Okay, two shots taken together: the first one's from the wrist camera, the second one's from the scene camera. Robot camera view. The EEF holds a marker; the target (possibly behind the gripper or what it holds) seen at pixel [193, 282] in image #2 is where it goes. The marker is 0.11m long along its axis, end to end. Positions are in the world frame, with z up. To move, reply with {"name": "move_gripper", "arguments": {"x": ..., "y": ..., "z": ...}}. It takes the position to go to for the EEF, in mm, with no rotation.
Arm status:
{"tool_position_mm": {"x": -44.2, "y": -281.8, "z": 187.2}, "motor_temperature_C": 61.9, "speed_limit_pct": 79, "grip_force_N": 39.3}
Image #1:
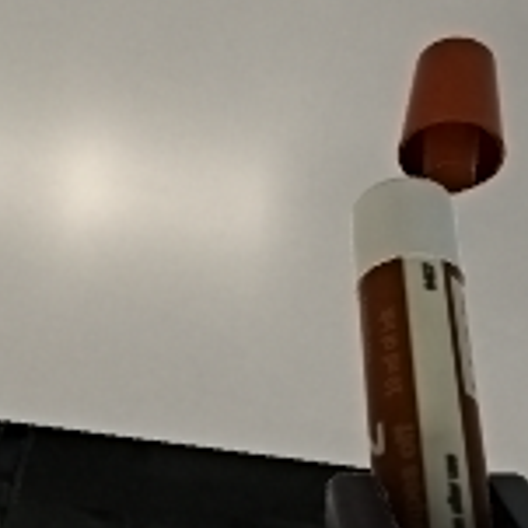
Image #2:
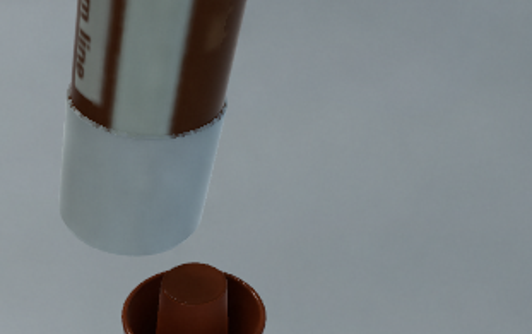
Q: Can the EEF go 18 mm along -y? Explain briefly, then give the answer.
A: Now at {"x": -44.2, "y": -281.8, "z": 187.2}
Move by {"x": 0.0, "y": -18.0, "z": 0.0}
x: -44.2 + 0.0 = -44.2
y: -281.8 - 18.0 = -299.8
z: 187.2 + 0.0 = 187.2
Answer: {"name": "move_gripper", "arguments": {"x": -44.2, "y": -299.8, "z": 187.2}}
